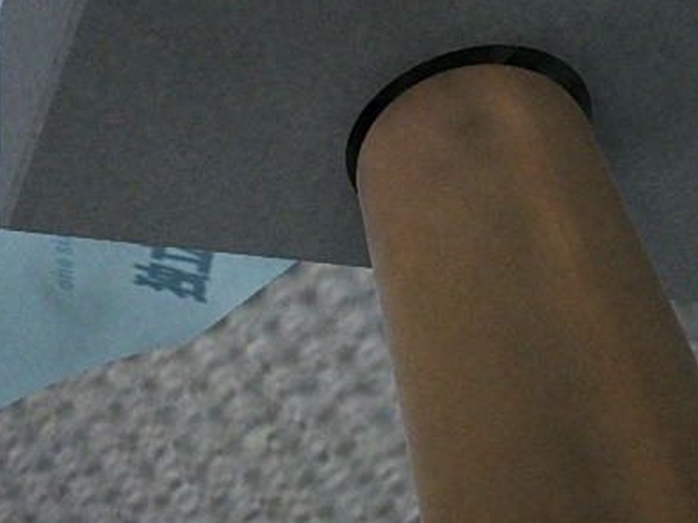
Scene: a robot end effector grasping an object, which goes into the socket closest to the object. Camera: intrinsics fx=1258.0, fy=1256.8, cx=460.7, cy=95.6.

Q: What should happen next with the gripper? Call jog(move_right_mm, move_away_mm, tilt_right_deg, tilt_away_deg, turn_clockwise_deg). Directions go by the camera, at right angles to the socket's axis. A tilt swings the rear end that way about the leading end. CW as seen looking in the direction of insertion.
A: jog(0.4, 0.1, 1, 11, 0)
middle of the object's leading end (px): (473, 158)
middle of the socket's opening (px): (470, 140)
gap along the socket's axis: 2.9 mm
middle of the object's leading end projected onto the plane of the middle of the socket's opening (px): (467, 141)
